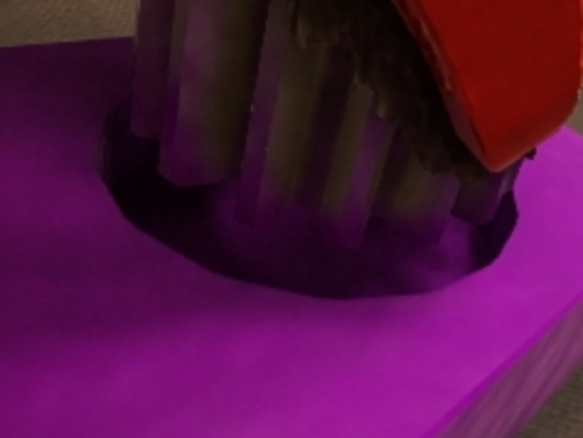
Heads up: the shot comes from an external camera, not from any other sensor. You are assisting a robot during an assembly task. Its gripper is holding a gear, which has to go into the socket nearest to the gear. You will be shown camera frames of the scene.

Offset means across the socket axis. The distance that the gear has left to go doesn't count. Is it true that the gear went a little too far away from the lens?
Yes
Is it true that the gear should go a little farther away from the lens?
No
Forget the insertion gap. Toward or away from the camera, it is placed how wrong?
Too far away from the camera
